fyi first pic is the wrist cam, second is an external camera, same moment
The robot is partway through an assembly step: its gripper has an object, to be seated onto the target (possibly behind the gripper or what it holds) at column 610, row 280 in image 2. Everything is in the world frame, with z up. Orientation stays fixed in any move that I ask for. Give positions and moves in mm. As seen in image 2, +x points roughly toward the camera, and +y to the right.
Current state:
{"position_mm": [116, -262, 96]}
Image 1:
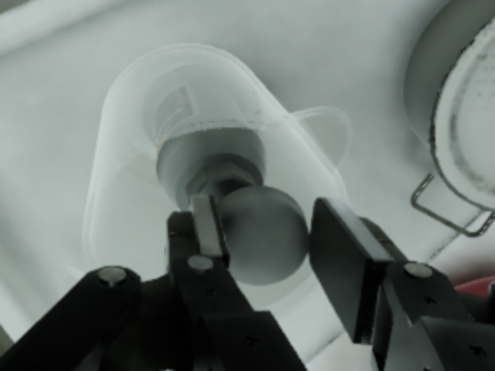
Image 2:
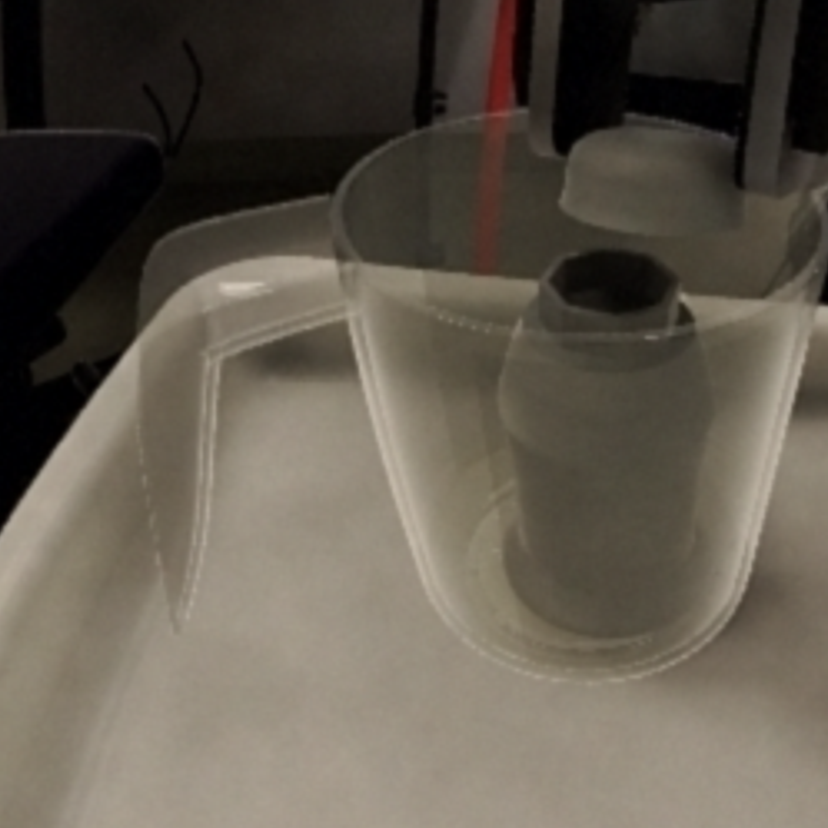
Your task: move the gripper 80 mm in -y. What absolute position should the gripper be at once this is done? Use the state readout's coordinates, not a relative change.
[116, -342, 96]
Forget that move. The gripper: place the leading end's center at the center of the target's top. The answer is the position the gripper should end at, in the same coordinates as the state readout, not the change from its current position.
[115, -269, 81]
